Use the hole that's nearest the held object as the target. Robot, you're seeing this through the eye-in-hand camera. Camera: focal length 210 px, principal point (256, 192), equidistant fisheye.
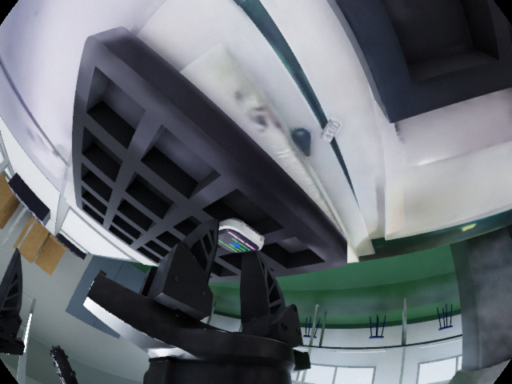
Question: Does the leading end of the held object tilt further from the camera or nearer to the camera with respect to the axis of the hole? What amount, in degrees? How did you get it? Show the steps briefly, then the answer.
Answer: If it were straight, the held object would be seen about 61° from end-on
It's seen about 66° from end-on
Its rear end leans 66 - 61 = 5° further from the camera, so its leading end points nearer to the camera
Answer: 5° nearer
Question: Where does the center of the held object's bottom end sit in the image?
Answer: (236, 230)
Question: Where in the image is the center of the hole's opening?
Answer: (241, 218)
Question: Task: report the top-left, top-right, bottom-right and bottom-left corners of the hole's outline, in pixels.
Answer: (201, 209), (237, 188), (285, 228), (244, 240)
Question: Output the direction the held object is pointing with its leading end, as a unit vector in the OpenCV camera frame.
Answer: [0.31, -0.75, 0.58]
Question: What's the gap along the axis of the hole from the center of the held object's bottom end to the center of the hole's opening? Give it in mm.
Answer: 14.8 mm
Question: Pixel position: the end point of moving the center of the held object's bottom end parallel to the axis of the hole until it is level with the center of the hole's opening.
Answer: (241, 216)
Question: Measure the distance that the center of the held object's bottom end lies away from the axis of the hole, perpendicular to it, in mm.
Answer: 3.5
